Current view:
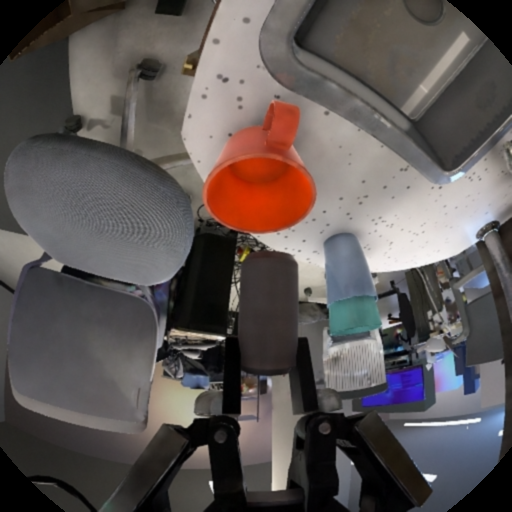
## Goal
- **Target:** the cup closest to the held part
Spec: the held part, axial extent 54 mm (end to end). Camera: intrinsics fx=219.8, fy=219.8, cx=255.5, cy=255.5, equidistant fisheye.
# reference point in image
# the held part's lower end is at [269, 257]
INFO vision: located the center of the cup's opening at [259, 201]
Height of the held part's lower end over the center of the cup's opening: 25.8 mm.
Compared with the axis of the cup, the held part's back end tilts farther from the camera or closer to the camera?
farther

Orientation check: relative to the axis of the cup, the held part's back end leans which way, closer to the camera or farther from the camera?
farther

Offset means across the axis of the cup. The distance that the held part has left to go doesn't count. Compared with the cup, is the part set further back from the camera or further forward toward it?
Further back

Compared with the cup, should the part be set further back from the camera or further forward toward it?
Further forward

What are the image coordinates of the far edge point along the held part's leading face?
[269, 263]

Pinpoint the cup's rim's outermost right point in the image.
[312, 200]

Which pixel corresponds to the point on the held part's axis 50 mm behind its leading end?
[267, 361]

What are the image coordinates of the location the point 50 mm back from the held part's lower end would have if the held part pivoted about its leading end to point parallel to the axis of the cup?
[272, 364]

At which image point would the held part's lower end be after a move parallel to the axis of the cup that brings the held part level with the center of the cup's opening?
[268, 217]
